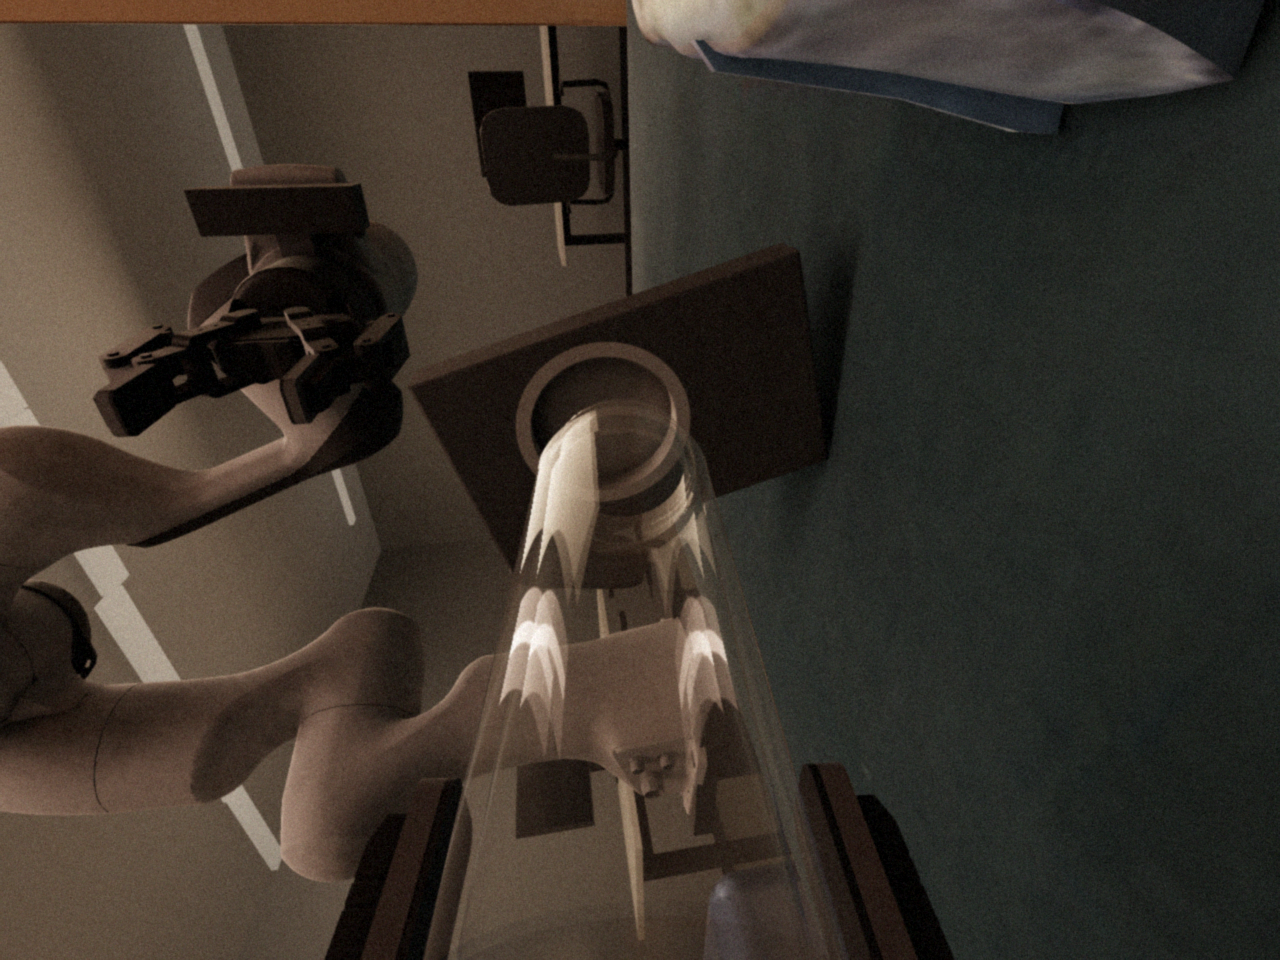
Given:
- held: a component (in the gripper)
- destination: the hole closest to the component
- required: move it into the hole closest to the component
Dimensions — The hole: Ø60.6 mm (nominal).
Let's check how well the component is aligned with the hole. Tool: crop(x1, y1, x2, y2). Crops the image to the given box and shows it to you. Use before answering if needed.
crop(320, 200, 1080, 960)
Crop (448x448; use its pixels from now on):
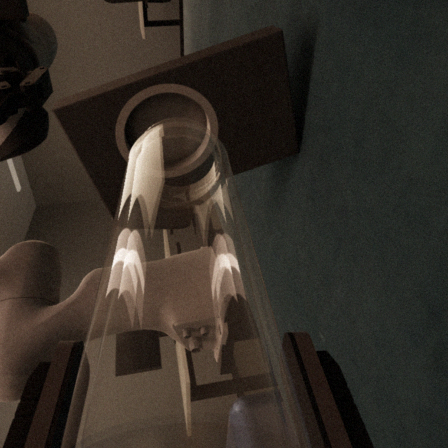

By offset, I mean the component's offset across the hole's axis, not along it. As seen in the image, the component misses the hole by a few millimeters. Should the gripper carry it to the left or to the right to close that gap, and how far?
To the left, 3 mm

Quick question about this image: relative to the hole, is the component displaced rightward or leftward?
It's displaced rightward.

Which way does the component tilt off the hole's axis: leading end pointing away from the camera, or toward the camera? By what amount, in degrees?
away, 3 deg

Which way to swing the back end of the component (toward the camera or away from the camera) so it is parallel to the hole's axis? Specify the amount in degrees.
away, 3 deg

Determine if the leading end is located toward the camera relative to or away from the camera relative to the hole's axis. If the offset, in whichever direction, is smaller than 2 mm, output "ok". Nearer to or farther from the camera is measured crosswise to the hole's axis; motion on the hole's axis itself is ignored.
away

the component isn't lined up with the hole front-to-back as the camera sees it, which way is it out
back, away from the camera

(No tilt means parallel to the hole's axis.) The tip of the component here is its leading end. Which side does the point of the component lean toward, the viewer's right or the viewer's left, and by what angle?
The viewer's right, 6°

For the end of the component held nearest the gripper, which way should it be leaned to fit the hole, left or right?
right

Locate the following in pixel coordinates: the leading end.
(178, 154)

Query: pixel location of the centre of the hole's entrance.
(167, 134)

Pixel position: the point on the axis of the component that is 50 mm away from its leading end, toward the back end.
(179, 194)

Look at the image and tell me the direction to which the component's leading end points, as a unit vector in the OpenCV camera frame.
[-0.04, -0.49, 0.87]

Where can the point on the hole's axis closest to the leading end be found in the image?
(168, 137)

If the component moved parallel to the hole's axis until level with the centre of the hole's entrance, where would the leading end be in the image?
(177, 151)

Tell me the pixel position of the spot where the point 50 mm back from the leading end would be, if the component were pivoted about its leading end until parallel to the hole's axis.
(189, 195)
